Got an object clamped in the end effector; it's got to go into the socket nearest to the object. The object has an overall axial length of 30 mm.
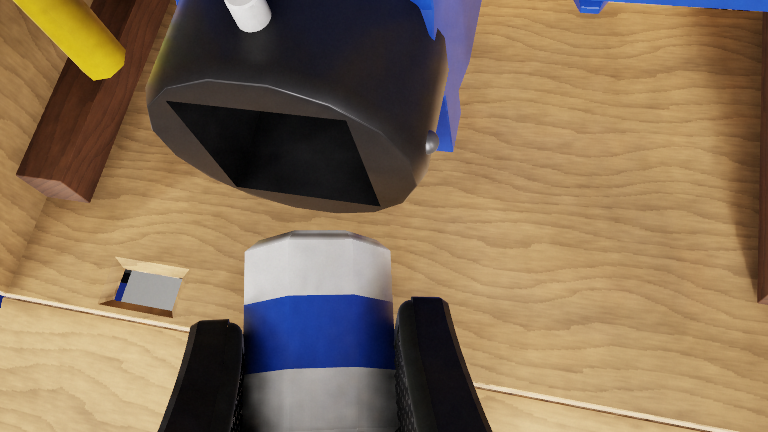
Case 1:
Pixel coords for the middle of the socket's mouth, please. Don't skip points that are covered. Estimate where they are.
(283, 158)
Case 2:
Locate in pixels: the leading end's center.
(317, 246)
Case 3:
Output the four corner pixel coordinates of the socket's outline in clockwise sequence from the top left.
(164, 100), (346, 120), (381, 206), (236, 186)
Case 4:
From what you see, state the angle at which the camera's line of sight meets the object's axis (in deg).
75
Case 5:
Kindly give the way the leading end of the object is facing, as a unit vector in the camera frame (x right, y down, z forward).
[-0.04, -0.95, 0.30]
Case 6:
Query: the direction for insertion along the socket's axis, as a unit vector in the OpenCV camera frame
[0.21, -0.91, 0.35]
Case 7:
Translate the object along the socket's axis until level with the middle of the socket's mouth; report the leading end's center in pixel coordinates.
(335, 175)
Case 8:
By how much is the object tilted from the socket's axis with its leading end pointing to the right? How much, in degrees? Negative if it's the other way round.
-15
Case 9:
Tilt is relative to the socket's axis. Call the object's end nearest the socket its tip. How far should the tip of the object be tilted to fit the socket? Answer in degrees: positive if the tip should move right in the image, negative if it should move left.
+15°
